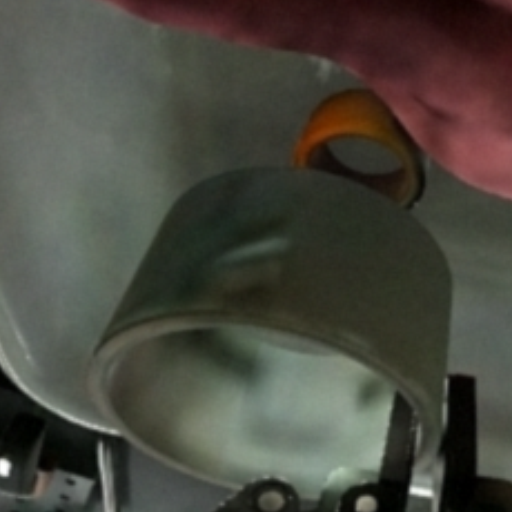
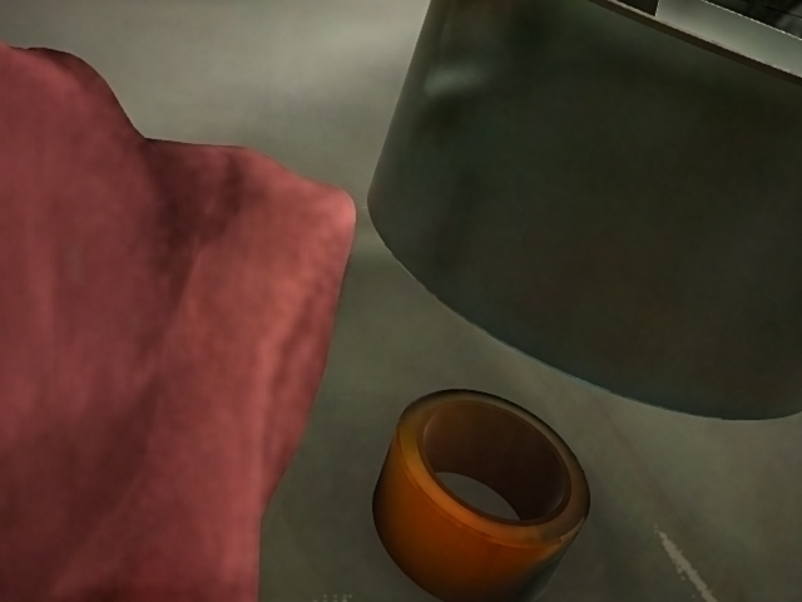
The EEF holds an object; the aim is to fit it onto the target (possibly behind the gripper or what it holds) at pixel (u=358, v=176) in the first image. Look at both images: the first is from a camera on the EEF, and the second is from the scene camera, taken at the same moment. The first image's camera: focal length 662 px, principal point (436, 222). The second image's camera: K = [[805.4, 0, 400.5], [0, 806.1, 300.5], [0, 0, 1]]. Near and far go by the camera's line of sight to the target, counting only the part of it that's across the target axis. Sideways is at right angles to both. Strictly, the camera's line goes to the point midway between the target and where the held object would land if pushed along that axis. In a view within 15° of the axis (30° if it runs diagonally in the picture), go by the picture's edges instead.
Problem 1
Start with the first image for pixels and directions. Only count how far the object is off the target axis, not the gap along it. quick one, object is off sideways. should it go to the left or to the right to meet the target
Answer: to the right
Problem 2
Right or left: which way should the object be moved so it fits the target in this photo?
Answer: right
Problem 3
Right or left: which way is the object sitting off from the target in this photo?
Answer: left
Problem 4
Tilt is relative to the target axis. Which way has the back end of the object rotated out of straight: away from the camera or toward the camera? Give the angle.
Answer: Away from the camera, 3.6°
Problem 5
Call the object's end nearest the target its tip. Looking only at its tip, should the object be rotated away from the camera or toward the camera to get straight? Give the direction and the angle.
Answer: Away from the camera, 3.6°
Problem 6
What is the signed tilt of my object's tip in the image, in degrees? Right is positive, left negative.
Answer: -2.9°
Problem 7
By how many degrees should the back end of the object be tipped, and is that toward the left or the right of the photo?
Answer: 2.9°, toward the left.
